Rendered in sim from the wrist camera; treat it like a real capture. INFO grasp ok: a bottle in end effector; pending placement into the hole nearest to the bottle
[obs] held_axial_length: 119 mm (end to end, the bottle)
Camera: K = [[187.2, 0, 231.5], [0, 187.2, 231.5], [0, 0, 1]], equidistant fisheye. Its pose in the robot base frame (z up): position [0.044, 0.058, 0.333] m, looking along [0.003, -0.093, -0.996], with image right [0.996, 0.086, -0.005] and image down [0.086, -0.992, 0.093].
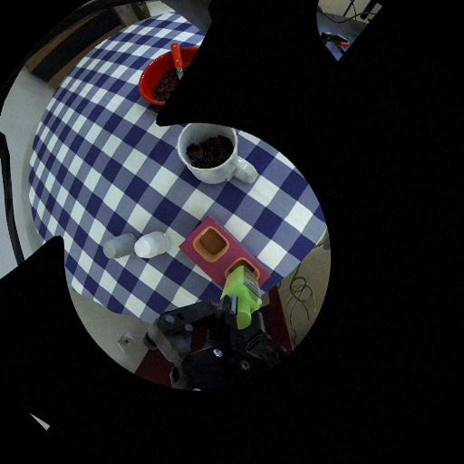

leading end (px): (242, 279)
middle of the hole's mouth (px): (242, 274)
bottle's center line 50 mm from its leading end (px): (241, 293)
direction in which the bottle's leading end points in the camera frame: [0.06, -0.11, 0.99]
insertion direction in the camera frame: [0.00, -0.09, 1.00]
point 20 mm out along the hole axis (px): (242, 279)
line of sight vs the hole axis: 19 degrees
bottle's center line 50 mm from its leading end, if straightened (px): (243, 293)
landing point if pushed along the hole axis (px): (242, 279)
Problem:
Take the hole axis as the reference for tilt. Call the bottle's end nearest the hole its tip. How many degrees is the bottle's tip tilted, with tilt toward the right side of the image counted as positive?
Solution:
4°
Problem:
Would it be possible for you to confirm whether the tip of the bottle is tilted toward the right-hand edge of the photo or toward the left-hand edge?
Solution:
It is tilted toward the right-hand edge.
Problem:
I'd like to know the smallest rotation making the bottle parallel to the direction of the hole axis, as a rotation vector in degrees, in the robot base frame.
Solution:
[-1, 3, 0]
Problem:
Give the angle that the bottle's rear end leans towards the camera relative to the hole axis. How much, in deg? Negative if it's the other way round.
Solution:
-1
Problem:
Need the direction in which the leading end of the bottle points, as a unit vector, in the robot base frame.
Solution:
[0.06, 0.02, -1.00]
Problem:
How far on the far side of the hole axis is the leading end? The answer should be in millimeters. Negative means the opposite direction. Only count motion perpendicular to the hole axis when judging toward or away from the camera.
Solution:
7
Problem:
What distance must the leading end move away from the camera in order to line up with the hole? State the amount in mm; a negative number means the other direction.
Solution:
-7
